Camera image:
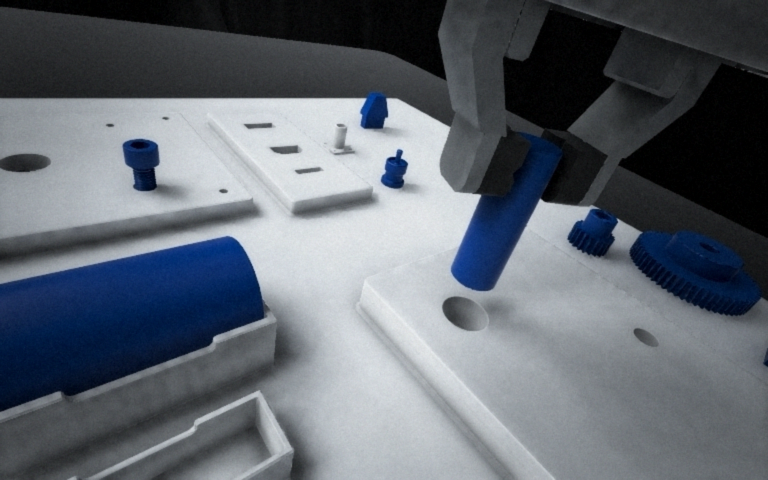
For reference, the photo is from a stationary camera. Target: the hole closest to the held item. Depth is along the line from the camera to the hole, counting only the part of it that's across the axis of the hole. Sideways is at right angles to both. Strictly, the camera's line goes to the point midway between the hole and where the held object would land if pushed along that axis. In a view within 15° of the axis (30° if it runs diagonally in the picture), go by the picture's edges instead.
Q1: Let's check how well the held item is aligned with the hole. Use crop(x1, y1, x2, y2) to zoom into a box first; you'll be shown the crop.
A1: crop(330, 110, 620, 400)
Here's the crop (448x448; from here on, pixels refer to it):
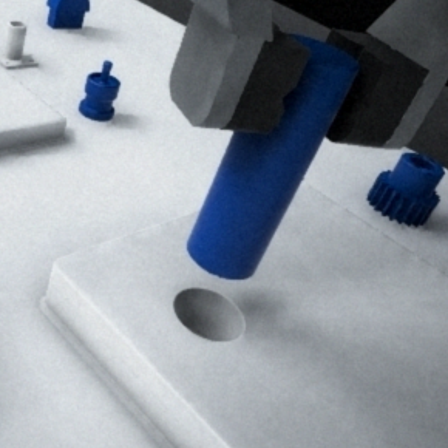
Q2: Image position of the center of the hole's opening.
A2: x=209, y=313
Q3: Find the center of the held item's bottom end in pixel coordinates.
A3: x=220, y=257
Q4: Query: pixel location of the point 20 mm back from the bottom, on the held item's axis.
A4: x=255, y=182
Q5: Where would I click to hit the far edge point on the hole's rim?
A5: x=218, y=292
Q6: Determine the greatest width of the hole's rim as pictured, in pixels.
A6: 76 px
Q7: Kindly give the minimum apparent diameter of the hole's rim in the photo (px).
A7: 46 px
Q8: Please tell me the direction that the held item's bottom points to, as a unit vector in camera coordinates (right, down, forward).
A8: [-0.24, 0.81, 0.53]
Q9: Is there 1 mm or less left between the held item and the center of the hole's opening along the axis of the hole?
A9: No
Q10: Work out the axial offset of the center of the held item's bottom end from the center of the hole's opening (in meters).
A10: 0.0137 m
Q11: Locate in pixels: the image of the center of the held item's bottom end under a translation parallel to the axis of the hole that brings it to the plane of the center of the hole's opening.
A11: x=201, y=301
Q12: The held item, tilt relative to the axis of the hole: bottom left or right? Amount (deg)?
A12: Left, 1.2°
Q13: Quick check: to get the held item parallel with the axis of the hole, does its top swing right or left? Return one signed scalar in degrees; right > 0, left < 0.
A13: -1.2
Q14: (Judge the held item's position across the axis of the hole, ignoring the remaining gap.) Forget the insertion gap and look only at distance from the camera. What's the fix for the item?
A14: Move it toward the camera.
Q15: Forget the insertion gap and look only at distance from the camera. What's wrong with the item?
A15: Too far from the camera.
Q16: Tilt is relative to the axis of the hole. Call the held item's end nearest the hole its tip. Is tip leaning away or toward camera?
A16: toward
